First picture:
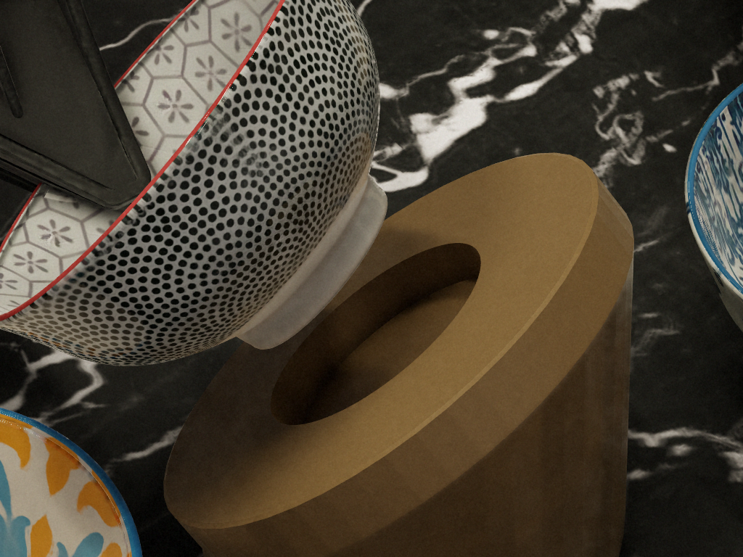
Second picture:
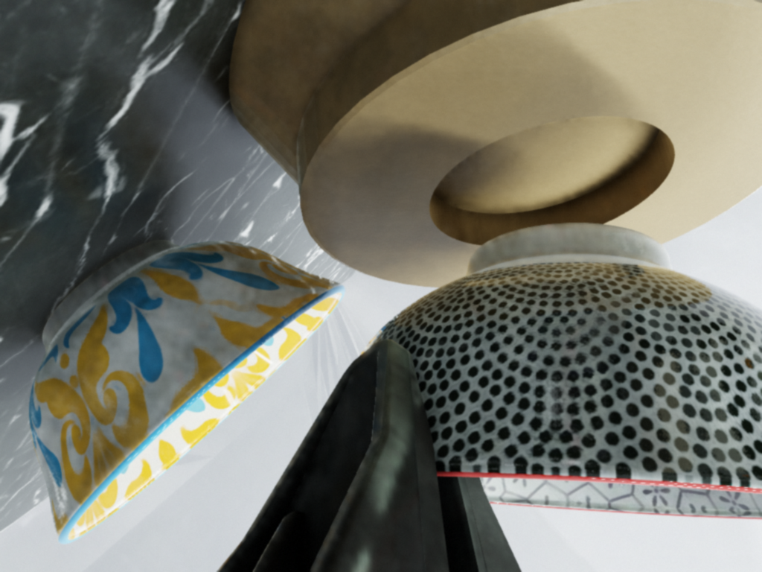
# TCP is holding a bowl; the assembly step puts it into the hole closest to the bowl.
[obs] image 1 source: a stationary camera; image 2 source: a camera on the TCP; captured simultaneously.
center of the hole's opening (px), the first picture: (374, 332)
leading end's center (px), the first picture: (322, 271)
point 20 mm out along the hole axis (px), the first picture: (324, 272)
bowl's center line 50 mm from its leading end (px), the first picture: (163, 141)
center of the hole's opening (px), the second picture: (548, 192)
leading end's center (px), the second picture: (564, 262)
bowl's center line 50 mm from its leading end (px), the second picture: (570, 464)
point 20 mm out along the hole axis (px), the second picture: (564, 259)
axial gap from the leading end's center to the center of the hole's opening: 21 mm
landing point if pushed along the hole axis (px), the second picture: (547, 192)
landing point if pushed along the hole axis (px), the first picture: (373, 333)
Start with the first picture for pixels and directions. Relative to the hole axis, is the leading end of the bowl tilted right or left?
right
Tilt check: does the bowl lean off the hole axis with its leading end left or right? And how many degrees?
right, 11°
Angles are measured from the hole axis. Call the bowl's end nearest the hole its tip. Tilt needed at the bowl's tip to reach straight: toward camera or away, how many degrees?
Away, 3°
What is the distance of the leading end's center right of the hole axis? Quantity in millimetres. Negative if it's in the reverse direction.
0
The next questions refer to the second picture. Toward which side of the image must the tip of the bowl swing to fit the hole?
Left
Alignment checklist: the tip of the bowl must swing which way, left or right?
left
